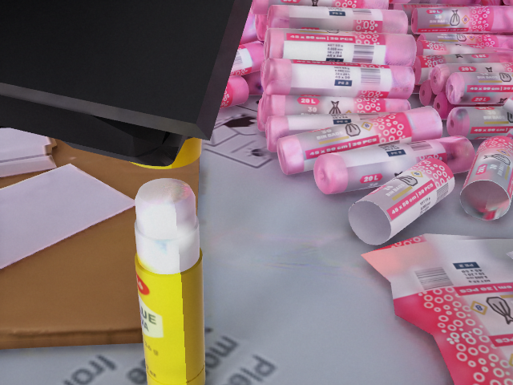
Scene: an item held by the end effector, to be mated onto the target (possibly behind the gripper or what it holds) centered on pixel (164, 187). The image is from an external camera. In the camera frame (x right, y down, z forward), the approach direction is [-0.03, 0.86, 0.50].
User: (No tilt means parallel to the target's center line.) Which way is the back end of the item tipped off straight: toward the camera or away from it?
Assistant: The back end is tipped toward the camera.
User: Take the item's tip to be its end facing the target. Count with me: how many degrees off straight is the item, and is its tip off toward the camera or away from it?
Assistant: 1.6 degrees, away from the camera.
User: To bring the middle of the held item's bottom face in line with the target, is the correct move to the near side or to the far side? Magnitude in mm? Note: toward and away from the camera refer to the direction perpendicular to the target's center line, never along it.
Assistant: 0.1 mm to the far side
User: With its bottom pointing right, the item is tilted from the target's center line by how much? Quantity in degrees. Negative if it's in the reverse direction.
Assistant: -2.8
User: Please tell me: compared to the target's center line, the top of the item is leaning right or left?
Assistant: right
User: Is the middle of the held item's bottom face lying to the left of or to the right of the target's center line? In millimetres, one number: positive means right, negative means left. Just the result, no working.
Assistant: -0.2
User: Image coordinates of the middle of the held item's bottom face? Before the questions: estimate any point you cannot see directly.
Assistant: [161, 149]
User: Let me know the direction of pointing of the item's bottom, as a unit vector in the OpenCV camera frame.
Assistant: [-0.08, 0.85, 0.52]
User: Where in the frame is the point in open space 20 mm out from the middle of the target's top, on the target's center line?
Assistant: [161, 132]
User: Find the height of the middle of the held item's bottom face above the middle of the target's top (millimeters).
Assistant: 14.0
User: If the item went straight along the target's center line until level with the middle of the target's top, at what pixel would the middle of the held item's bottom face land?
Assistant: [164, 187]
